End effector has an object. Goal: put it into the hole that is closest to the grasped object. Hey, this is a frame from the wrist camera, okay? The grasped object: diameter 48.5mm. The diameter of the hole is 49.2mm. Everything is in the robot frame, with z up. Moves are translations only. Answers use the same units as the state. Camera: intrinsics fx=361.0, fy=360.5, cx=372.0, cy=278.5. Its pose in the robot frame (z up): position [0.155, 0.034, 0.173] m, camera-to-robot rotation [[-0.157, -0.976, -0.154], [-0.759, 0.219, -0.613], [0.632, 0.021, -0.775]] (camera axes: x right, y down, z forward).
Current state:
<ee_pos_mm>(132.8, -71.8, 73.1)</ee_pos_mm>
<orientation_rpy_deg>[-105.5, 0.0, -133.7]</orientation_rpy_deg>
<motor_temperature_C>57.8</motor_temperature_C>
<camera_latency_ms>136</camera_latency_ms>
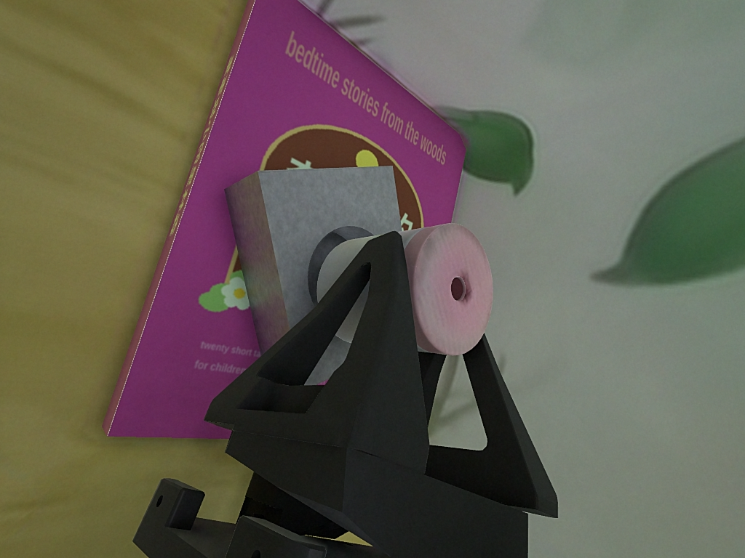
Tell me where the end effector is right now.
(132.8, -71.8, 73.1)
